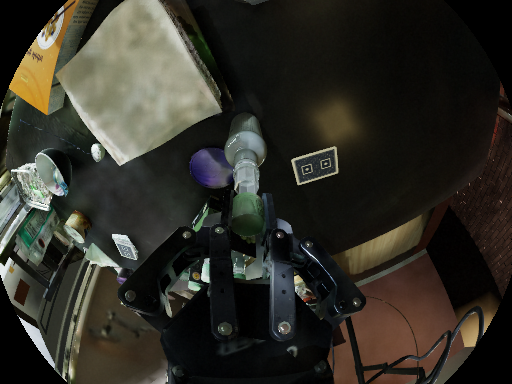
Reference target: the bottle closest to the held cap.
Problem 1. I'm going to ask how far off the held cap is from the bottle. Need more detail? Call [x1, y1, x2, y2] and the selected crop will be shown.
[200, 170, 300, 270]
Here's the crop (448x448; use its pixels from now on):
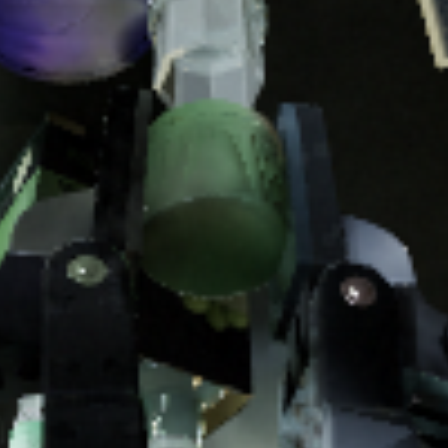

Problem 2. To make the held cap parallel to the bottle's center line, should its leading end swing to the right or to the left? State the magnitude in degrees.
Left, 1°

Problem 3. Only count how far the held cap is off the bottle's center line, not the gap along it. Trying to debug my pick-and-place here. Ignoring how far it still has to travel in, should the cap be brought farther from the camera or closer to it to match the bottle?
Closer

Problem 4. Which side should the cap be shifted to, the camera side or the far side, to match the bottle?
The camera side, 3.8 mm.

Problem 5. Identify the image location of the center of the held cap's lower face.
(211, 154)

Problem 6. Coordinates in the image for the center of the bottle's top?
(209, 83)

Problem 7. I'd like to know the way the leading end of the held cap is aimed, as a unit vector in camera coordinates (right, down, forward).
[-0.05, -0.63, 0.78]

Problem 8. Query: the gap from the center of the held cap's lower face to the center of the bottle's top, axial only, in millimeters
15.3 mm

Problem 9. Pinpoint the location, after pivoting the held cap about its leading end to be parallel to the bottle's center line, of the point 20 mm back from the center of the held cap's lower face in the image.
(214, 240)

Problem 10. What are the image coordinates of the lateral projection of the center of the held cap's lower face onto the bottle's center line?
(211, 138)

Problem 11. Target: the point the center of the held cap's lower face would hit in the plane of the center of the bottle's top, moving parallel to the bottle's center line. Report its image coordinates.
(209, 98)
